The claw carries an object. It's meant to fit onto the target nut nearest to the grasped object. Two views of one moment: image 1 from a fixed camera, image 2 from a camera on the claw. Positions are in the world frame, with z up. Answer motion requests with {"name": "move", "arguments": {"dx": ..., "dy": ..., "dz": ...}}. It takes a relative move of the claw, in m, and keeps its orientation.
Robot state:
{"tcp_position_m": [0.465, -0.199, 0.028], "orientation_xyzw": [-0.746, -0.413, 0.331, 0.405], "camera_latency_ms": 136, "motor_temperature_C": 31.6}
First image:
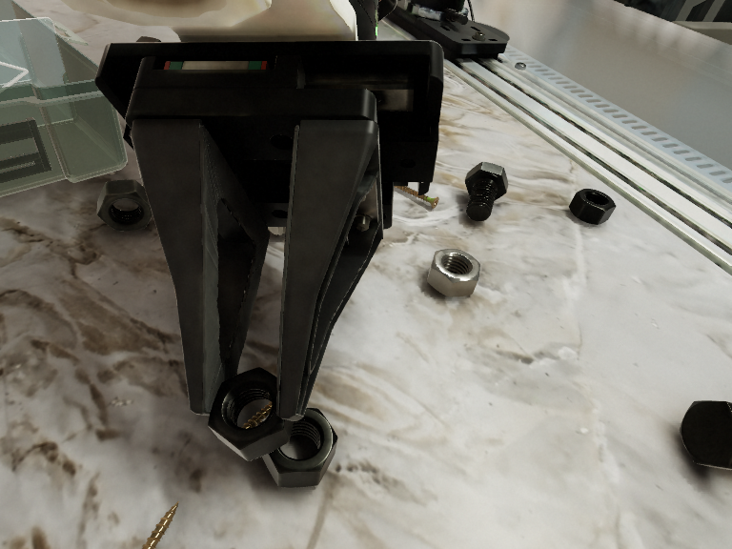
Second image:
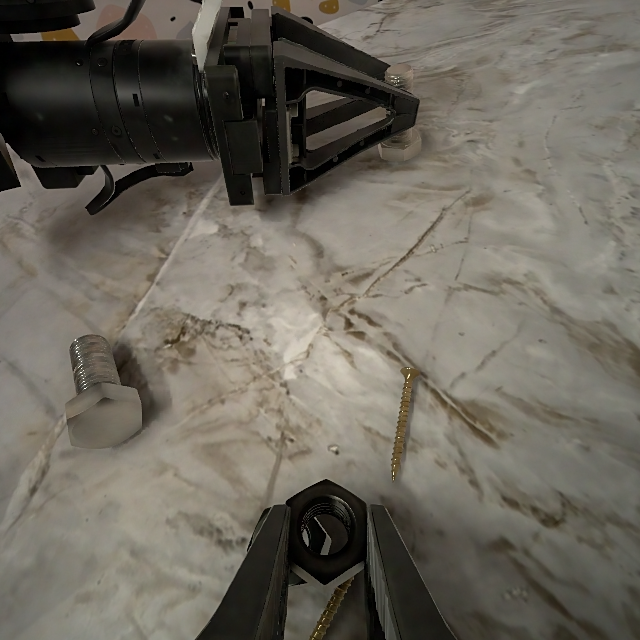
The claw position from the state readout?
[0.465, -0.199, 0.028]
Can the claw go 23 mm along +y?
{"name": "move", "arguments": {"dx": 0.000, "dy": 0.023, "dz": 0.000}}
